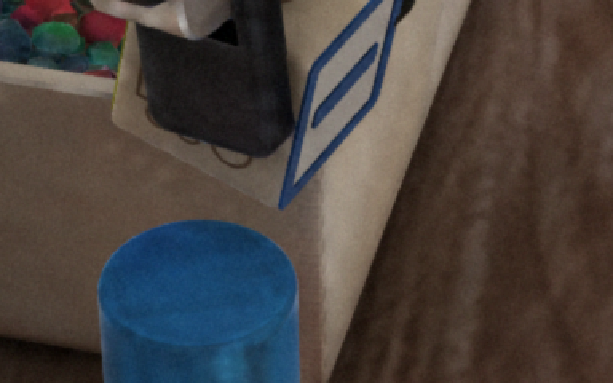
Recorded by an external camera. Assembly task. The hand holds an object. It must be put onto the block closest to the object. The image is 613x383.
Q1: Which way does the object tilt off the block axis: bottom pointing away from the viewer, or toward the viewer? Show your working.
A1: If it were straight, the object would be seen about 50° from end-on
It's seen about 45° from end-on
Its tail end leans 50 - 45 = 5° toward the viewer, so its bottom points away from the viewer
Final answer: Away
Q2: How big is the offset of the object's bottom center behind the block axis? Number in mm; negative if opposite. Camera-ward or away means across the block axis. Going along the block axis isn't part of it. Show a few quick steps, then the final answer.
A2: Bottom at (243, 112), block at (197, 281)
Gap along the axis ≈ 15.1 mm
Pushed straight on, it lands at (245, 189)
Its miss has a component of 90.7 px away from the viewer
Scale that way ≈ 4.43 px/mm
Offset = 90.7 / 4.43 = 20.5 mm
Final answer: 20.5
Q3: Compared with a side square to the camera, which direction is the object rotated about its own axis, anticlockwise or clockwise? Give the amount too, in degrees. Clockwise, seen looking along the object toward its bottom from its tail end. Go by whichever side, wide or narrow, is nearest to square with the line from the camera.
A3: 26° clockwise
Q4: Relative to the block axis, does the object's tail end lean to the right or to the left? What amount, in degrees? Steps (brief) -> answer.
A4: Bottom at (243, 112)
10 mm back along its center line: (250, 64)
If it were straight, that would be at (241, 60)
The difference has a component of 8.6 px to the right
At about 6.8 px/mm, that's 8.6 / 6.8 = 1.3 mm
Its tail end leans asin(1.3 / 10) = 7° that way, so its bottom points to the left
Final answer: 7° right
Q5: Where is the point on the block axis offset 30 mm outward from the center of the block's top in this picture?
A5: (190, 125)
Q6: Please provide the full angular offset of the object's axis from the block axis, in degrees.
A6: 9
